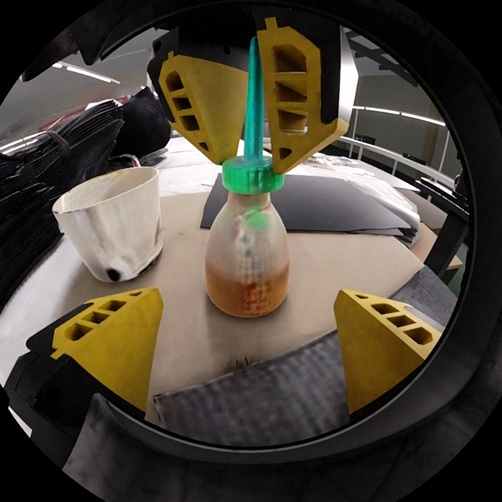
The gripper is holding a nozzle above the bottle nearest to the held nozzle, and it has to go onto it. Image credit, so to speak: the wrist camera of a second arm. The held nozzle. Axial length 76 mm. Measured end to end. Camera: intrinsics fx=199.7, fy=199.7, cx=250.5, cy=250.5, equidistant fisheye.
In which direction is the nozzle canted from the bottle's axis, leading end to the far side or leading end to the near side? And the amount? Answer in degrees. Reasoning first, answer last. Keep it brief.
If it were straight, the nozzle would be seen about 72° from end-on
It's seen about 69° from end-on
Its back end leans 72 - 69 = 3° to the near side, so its leading end points to the far side
=> Far side, 3°
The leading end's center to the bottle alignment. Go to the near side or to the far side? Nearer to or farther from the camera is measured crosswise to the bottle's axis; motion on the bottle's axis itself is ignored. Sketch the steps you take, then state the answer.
Leading end at (253, 182), bottle at (249, 188)
Gap along the axis ≈ 8.6 mm
Pushed straight on, it lands at (252, 197)
Its miss has a component of 8.8 px to the near side
Scale that way ≈ 0.6 px/mm
Offset = 8.8 / 0.6 = 14.7 mm
=> Far side
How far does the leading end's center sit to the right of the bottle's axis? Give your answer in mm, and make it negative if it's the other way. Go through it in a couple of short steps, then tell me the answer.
Leading end at (253, 182), bottle at (249, 188)
Gap along the axis ≈ 8.6 mm
Pushed straight on, it lands at (252, 197)
Its miss has a component of 3.5 px right
Scale that way ≈ 1.73 px/mm
Offset = 3.5 / 1.73 = 2.0 mm
=> +2.0
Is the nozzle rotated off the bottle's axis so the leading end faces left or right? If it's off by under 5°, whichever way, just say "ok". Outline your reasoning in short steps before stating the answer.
Leading end at (253, 182)
50 mm back along its center line: (251, 87)
If it were straight, that would be at (257, 87)
The difference has a component of 5.7 px left
At about 2.19 px/mm, that's 5.7 / 2.19 = 2.6 mm
Its back end leans asin(2.6 / 50) = 3° that way, so its leading end points right
=> ok
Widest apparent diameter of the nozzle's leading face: 61 px
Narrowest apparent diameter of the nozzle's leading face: 22 px
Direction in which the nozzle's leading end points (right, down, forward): [0.02, 0.76, 0.65]
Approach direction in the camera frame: [-0.04, 0.79, 0.61]
